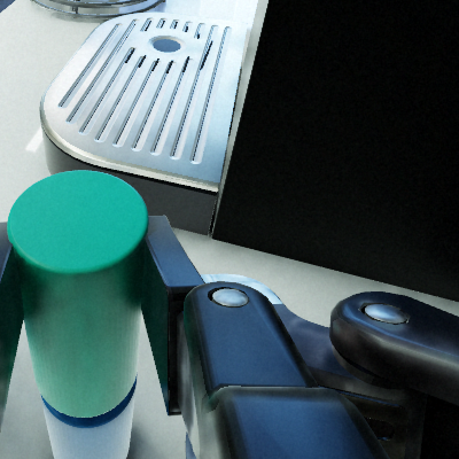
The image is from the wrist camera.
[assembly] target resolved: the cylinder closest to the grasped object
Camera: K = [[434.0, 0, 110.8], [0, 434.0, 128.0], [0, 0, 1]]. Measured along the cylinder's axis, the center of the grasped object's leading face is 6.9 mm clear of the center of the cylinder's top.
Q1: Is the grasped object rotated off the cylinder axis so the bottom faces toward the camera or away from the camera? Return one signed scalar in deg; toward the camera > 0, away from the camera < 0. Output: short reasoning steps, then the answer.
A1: If it were straight, the grasped object would be seen about 23° from end-on
It's seen about 27° from end-on
Its back end leans 27 - 23 = 4° away from the camera, so its bottom points toward the camera
=> 4
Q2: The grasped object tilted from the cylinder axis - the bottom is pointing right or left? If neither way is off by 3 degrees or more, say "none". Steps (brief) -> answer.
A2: Bottom at [86, 361]
50 mm back along its center line: [79, 242]
If it were straight, that would be at [79, 256]
The difference has a component of 1.2 px right
At about 4.65 px/mm, that's 1.2 / 4.65 = 0.3 mm
Its back end leans asin(0.3 / 50) = 0° that way
=> none
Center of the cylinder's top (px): [87, 369]
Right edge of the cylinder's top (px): [137, 363]
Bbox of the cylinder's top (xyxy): [37, 321, 137, 427]
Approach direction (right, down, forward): [-0.01, 0.78, 0.62]
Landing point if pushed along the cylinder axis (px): [86, 372]
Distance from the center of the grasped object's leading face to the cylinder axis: 0.8 mm
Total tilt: 4 degrees
